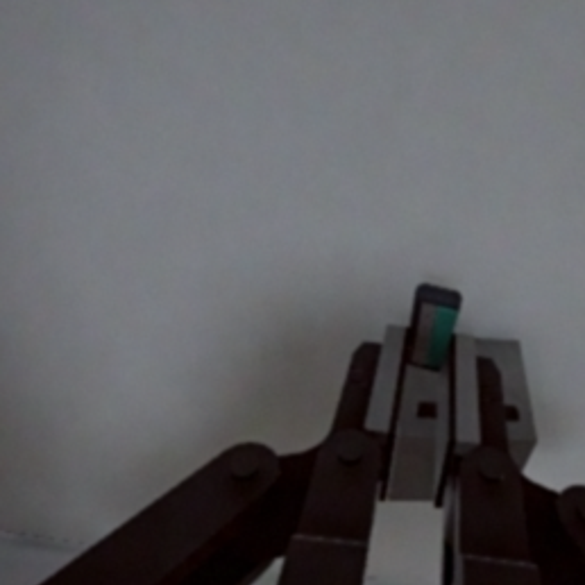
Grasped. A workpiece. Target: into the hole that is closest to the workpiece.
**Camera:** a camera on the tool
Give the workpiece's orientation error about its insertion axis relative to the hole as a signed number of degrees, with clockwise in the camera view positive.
13°
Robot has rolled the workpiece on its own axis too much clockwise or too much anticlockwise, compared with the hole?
clockwise
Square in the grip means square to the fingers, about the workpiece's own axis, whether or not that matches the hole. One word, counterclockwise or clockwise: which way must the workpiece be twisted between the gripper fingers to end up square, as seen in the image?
counterclockwise
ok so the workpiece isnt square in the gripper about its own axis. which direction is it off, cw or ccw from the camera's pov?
cw
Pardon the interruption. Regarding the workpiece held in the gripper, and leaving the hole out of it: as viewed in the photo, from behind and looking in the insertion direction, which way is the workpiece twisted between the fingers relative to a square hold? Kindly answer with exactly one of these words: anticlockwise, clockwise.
clockwise
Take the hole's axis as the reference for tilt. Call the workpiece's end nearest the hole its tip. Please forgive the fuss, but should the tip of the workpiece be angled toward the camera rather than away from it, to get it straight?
Yes
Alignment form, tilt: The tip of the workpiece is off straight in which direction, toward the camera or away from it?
The tip is off straight by 11° away from the camera.
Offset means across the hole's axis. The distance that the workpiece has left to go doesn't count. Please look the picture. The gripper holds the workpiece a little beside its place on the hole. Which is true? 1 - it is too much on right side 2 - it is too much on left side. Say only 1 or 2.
2
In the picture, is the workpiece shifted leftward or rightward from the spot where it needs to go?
It's shifted leftward.
